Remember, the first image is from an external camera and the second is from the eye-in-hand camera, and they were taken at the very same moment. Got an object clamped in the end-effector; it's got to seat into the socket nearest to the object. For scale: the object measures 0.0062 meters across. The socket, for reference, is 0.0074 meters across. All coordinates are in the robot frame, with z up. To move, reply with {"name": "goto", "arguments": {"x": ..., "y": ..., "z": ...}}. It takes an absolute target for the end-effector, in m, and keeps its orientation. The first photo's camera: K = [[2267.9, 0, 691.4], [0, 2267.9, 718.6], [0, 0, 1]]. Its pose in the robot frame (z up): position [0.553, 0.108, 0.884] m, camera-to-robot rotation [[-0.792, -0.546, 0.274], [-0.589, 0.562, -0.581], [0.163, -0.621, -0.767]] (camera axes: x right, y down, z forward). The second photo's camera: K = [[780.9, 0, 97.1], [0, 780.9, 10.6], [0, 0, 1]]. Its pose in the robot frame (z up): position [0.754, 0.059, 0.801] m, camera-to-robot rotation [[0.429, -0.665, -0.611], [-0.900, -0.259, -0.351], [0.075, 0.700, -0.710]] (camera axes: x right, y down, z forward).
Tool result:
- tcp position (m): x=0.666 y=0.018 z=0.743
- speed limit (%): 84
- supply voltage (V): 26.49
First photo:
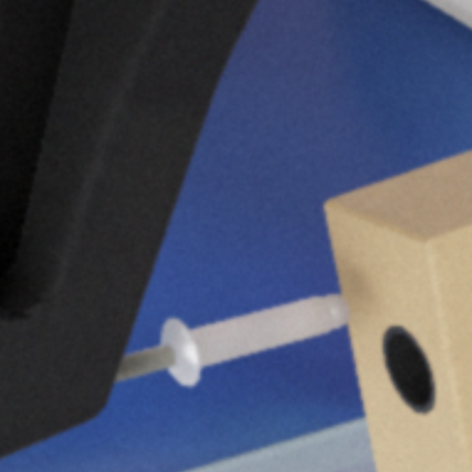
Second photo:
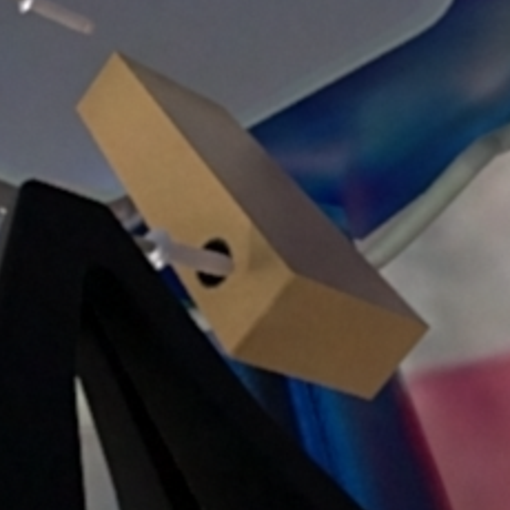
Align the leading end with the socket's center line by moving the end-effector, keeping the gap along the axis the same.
{"name": "goto", "arguments": {"x": 0.660, "y": 0.020, "z": 0.739}}

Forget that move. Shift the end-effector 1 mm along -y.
{"name": "goto", "arguments": {"x": 0.666, "y": 0.017, "z": 0.743}}
